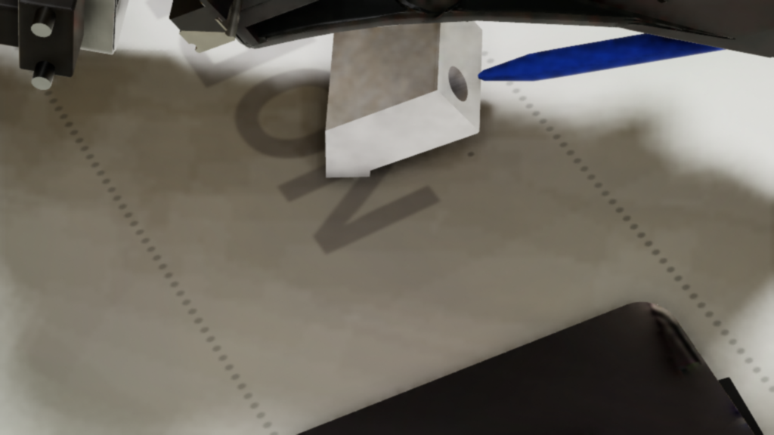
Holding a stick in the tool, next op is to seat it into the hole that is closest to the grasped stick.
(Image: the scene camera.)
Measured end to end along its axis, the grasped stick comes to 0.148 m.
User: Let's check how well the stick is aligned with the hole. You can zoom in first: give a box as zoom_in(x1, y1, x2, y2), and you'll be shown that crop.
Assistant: zoom_in(400, 0, 620, 220)
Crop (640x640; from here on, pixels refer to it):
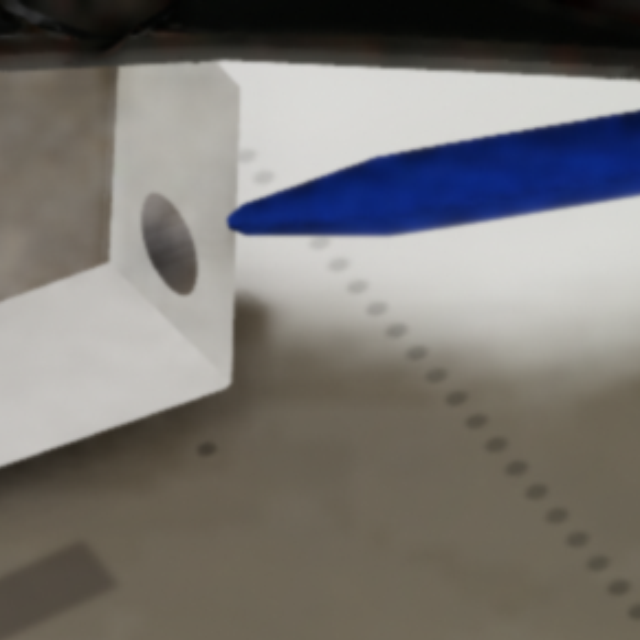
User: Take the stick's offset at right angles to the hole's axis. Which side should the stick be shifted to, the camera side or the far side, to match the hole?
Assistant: The camera side, 1.7 mm.
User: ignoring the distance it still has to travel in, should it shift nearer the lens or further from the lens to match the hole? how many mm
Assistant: nearer the lens, 1.7 mm
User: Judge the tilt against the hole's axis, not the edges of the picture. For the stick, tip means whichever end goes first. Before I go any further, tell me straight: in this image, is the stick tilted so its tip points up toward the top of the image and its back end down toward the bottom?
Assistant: Yes
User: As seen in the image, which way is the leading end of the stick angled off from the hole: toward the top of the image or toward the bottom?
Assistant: top
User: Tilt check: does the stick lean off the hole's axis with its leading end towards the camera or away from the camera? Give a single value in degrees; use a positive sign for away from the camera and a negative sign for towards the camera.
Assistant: -8
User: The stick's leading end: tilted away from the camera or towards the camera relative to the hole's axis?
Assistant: towards
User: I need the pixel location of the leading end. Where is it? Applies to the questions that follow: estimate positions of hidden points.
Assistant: [229, 223]
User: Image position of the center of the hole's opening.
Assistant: [169, 244]
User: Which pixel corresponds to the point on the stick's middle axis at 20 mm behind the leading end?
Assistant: [481, 179]
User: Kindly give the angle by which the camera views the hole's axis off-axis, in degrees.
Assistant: 64
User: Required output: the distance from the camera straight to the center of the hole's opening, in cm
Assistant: 42.8 cm
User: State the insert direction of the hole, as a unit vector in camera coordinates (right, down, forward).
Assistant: [-0.83, 0.27, 0.49]
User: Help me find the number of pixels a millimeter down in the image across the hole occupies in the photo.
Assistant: 13.1
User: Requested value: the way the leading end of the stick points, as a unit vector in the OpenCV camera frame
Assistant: [-0.93, 0.14, 0.34]
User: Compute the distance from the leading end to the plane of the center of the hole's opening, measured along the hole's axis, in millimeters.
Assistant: 4.6
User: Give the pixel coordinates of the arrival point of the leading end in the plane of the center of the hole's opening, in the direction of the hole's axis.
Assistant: [178, 241]
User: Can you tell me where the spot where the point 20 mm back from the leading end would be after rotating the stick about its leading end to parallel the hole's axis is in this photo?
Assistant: [457, 139]
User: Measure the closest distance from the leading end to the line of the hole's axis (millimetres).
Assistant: 1.7
